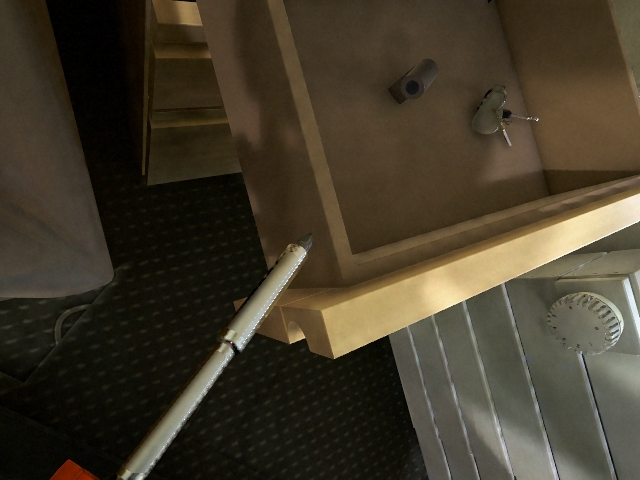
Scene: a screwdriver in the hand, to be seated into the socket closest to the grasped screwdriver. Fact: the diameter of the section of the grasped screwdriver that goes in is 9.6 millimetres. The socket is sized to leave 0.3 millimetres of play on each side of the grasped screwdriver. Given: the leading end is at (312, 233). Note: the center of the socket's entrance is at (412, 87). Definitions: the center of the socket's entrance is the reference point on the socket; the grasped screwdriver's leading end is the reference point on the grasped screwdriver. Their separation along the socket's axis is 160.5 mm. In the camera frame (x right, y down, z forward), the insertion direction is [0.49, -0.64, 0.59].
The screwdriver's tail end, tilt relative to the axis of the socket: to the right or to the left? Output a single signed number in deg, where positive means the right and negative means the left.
3
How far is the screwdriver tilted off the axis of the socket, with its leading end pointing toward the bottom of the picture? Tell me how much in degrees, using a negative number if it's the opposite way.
3
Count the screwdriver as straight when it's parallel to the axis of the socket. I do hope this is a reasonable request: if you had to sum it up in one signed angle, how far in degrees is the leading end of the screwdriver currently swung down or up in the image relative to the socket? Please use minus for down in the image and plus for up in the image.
-3°
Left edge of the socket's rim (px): (405, 86)
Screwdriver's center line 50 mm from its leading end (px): (245, 322)
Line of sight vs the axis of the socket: 28 degrees
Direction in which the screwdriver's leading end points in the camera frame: [0.44, -0.62, 0.65]
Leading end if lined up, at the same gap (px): (292, 228)
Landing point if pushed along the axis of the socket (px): (426, 87)
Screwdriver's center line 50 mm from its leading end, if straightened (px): (240, 323)
